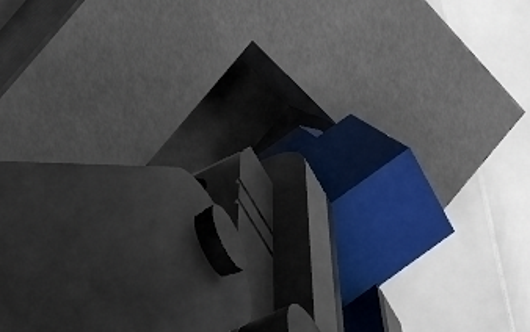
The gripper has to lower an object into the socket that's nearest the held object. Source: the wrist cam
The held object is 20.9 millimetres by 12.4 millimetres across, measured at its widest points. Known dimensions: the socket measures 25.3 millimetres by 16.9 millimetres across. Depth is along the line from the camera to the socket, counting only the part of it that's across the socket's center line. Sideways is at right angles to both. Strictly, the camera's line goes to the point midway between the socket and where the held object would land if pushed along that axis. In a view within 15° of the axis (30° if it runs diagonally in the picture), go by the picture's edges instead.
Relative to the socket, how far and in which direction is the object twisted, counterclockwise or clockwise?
It's twisted 14° clockwise.

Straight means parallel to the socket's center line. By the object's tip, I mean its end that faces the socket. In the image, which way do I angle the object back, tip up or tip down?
Tip down

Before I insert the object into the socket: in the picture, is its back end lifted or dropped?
Dropped

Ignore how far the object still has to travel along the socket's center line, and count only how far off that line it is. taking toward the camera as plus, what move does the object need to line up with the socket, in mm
+5.4 mm

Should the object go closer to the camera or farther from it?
Closer
